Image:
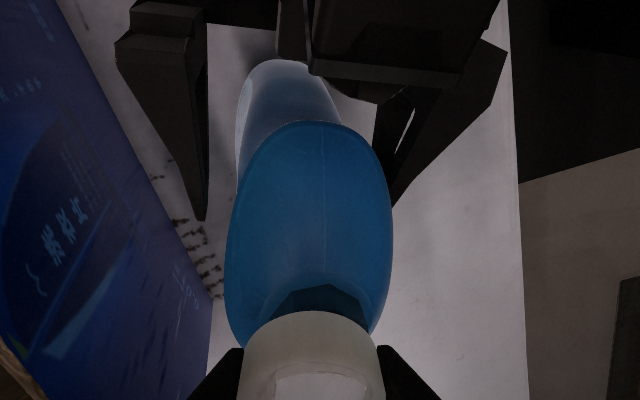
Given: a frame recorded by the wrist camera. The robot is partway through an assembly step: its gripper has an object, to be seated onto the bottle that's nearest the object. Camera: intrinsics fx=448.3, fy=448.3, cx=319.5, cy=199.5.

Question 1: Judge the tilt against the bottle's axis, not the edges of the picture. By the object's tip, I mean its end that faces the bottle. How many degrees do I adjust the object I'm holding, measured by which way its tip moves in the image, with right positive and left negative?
-6°
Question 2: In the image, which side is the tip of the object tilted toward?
Right
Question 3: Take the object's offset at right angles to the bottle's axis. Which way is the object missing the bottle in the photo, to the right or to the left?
It's missing it to the left.
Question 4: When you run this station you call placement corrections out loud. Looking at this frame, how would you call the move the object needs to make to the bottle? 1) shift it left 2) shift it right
2
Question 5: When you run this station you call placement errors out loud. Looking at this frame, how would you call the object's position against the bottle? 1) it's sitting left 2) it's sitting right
1
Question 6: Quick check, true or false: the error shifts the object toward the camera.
True
